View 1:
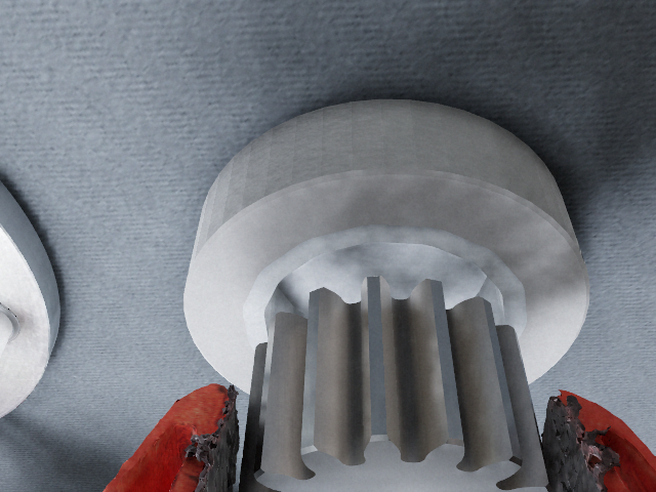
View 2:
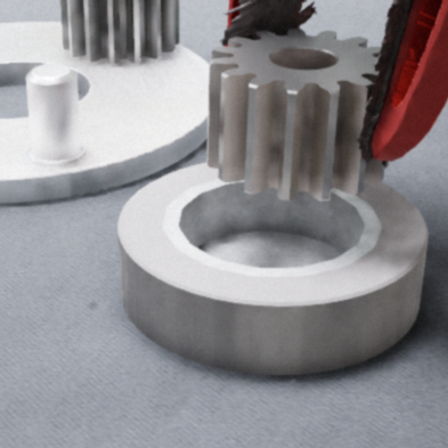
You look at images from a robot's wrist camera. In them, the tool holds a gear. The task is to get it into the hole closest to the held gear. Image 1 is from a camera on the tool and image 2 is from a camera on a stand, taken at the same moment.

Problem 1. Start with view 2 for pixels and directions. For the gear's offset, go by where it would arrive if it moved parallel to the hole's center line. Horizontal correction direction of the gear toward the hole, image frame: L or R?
L
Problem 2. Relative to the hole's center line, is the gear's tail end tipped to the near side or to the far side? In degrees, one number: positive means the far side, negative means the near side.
+1
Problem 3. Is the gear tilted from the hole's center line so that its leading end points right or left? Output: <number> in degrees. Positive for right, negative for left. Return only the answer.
-1
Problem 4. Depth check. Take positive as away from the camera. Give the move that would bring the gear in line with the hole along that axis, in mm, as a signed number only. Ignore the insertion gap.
-5.3
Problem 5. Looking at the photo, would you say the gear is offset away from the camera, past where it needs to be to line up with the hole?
Yes
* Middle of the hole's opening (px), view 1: (383, 326)
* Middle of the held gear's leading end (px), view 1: (385, 363)
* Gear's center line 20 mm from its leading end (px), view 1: (391, 479)
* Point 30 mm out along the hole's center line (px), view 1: (391, 482)
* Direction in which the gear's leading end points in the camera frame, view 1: [0.02, -0.70, 0.72]
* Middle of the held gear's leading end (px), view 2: (296, 161)
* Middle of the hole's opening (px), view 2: (270, 221)
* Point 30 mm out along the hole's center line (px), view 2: (276, 104)
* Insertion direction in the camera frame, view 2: [0.03, 0.86, 0.52]
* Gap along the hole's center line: 13.3 mm
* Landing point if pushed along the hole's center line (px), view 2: (293, 211)
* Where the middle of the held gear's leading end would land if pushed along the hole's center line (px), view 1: (382, 299)
